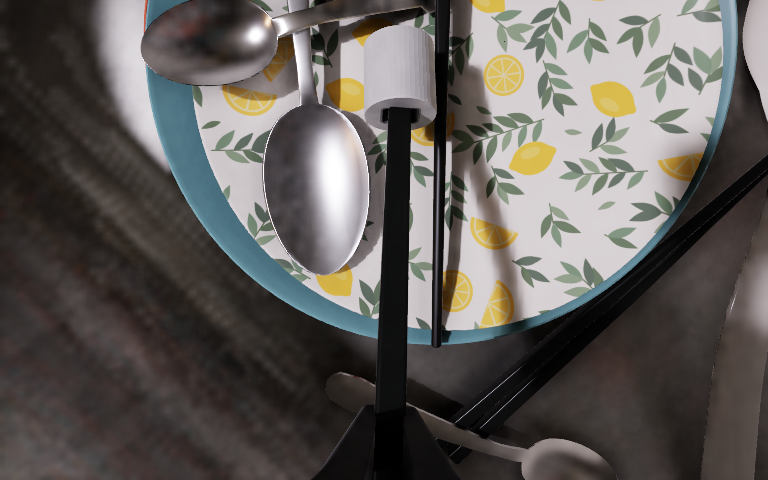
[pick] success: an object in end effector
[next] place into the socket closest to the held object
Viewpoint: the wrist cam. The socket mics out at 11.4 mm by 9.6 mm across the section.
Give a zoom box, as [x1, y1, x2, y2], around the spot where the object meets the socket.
[310, 80, 460, 230]
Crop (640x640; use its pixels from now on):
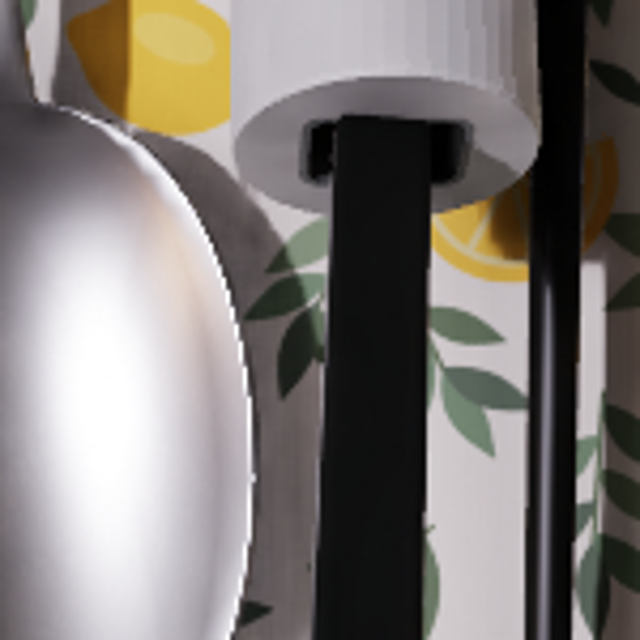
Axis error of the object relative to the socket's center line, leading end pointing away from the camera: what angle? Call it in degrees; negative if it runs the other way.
13.9
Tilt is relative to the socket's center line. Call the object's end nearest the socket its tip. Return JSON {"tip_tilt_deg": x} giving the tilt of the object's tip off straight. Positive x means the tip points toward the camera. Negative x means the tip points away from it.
{"tip_tilt_deg": -13.9}
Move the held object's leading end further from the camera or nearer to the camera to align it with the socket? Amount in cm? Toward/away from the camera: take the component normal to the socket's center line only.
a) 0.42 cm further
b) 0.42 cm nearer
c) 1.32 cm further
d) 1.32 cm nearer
a
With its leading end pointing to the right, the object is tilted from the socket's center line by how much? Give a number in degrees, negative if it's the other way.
2.5
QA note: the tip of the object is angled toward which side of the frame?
Right
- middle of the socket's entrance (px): [385, 153]
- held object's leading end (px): [382, 135]
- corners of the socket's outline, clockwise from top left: [311, 121], [468, 121], [454, 183], [307, 182]
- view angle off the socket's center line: 62.8°
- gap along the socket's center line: 0.07 cm
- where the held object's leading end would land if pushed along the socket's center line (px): [381, 126]
